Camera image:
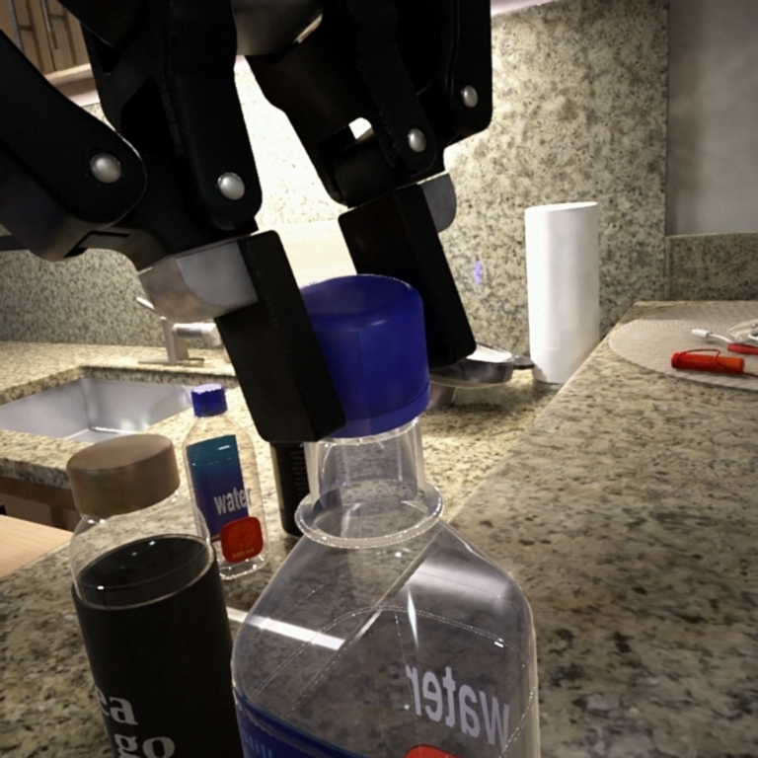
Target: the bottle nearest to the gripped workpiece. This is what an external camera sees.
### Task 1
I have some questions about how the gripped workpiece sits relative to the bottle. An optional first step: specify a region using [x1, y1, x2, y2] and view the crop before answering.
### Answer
[240, 280, 480, 520]
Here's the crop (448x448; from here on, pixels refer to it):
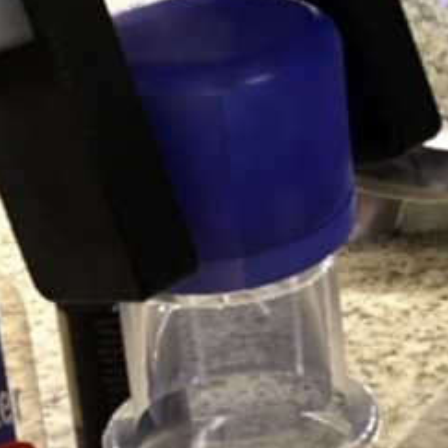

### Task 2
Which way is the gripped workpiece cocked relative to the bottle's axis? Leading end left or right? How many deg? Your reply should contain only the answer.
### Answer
Right, 0.6°
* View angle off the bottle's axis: 70.5°
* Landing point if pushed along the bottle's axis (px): (225, 270)

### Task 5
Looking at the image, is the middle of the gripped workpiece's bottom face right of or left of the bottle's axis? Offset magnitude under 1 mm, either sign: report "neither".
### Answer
neither
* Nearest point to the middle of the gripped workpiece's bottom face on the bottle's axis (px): (221, 223)
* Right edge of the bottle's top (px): (337, 256)
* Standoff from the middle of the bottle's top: 5 mm
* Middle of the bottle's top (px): (226, 269)
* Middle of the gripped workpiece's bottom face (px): (220, 224)
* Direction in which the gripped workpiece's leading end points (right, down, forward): [0.10, 0.89, 0.44]
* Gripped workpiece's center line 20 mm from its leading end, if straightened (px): (200, 48)

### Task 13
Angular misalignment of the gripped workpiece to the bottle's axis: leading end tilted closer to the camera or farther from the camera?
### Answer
Farther

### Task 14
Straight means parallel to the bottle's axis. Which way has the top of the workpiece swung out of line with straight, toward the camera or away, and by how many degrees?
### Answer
Toward the camera, 10.5°
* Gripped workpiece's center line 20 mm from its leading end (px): (199, 57)
